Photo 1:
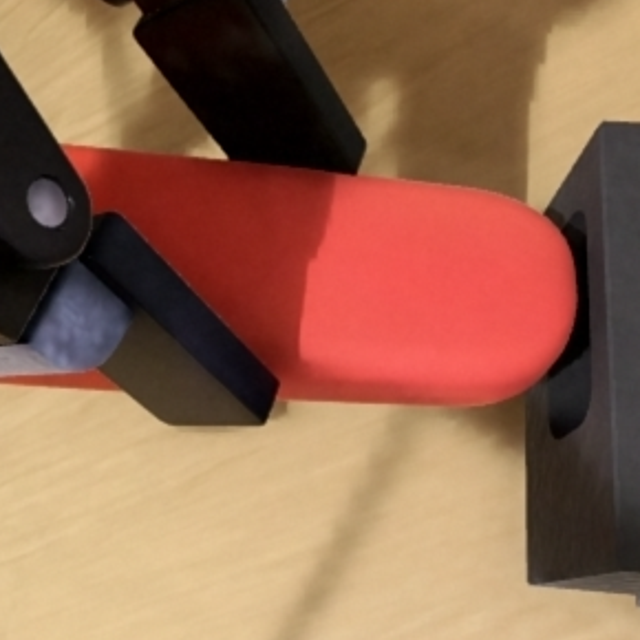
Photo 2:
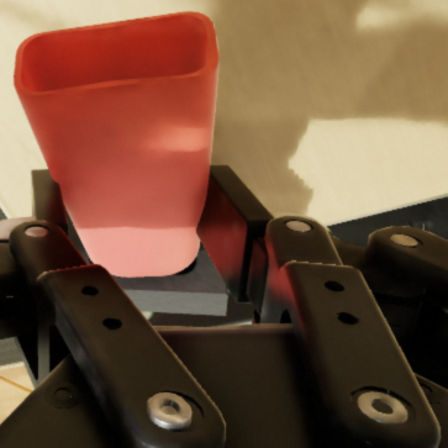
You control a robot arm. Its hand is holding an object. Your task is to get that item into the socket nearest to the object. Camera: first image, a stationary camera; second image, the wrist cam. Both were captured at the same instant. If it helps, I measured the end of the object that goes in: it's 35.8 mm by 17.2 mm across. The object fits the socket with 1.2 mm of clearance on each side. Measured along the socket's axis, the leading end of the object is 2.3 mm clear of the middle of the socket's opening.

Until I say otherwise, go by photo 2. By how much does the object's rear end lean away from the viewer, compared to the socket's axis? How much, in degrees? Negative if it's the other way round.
-1
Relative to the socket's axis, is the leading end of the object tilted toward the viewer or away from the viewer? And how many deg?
Away, 1°
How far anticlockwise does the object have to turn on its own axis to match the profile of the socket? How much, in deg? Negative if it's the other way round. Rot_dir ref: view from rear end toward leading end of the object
-5
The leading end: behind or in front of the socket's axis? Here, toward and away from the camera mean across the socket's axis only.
In front
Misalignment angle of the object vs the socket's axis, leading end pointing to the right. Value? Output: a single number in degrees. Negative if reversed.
0
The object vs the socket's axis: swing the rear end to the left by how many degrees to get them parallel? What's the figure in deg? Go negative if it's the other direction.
0
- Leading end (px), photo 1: (563, 304)
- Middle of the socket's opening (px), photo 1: (566, 325)
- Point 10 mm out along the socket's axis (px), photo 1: (507, 321)
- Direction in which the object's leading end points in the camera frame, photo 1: [0.99, 0.09, -0.06]
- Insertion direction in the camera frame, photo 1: [0.99, 0.08, -0.07]
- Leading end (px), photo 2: (144, 258)
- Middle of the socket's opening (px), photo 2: (141, 248)
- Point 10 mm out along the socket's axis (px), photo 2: (139, 236)
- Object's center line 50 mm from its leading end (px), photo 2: (132, 186)
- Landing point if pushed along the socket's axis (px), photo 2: (145, 261)
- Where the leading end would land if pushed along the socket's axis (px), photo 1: (577, 305)
